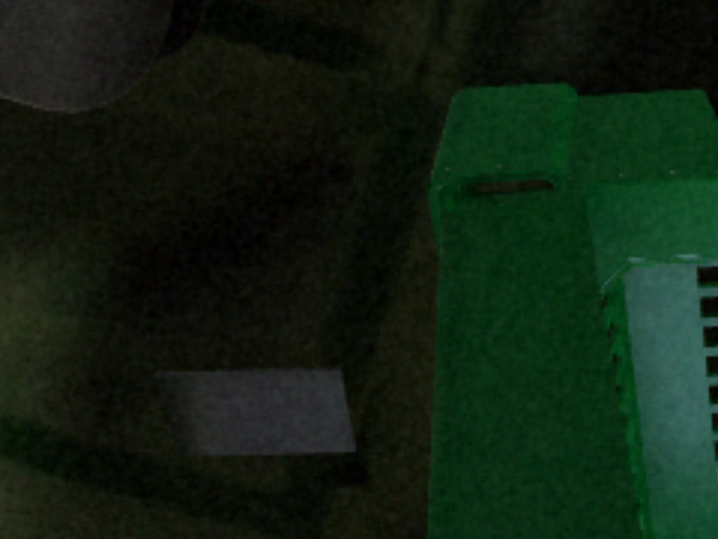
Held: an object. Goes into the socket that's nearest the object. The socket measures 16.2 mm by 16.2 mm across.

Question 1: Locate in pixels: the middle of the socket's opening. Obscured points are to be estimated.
[502, 233]

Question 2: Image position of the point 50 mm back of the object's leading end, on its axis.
[524, 376]

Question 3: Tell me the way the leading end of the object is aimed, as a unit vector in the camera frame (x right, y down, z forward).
[-0.06, -0.25, 0.97]

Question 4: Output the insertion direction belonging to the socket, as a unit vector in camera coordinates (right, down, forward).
[0.06, -0.49, 0.87]

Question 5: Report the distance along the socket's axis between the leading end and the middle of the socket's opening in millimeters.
4.9 mm

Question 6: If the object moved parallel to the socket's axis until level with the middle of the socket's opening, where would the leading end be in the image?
[519, 229]

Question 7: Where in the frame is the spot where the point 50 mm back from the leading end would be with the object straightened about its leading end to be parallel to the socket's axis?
[474, 473]

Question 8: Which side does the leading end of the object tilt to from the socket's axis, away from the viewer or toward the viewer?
away

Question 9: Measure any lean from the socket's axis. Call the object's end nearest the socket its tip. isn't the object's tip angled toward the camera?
no

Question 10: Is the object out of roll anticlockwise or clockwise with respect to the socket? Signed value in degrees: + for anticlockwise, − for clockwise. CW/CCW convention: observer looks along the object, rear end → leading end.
-2

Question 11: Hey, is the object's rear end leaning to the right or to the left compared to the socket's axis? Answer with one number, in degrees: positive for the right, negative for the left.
4

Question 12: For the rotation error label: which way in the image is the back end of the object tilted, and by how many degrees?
Right, 4°

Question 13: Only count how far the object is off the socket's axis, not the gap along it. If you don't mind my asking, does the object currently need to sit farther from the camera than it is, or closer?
farther

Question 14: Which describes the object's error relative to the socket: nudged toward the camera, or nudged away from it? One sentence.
It's nudged toward the camera.

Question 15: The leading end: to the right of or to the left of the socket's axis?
right

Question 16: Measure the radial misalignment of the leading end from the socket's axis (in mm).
2.5 mm

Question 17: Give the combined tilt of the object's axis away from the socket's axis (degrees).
16°
